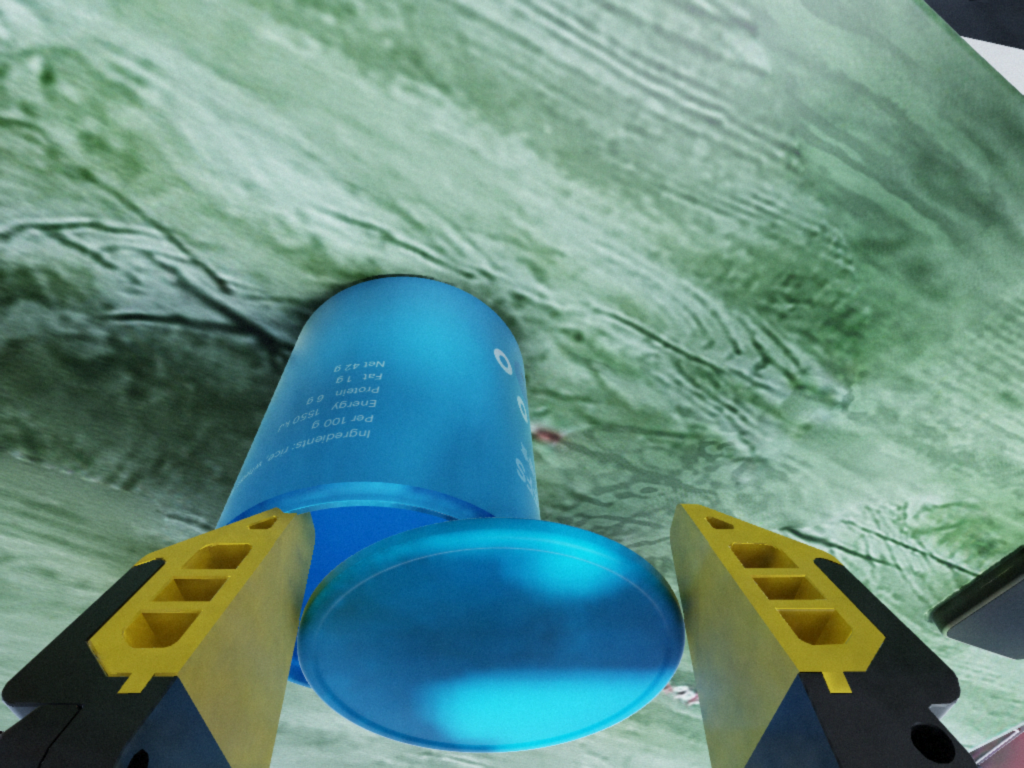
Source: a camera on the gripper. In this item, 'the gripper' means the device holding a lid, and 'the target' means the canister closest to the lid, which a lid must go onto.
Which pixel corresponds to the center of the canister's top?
(376, 614)
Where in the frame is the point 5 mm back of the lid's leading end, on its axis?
(493, 662)
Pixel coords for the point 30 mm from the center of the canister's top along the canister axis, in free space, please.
(360, 724)
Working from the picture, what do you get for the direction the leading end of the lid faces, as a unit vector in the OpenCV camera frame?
[-0.04, -0.58, 0.81]
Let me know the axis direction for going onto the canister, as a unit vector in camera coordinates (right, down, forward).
[-0.05, -0.58, 0.81]
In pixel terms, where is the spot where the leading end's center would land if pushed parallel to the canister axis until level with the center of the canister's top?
(492, 612)
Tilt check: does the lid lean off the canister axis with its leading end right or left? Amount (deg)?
Right, 0.5 degrees
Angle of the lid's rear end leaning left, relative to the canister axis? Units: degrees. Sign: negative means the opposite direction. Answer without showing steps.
+0.5
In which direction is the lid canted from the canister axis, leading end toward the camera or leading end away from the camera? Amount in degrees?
0.0 degrees
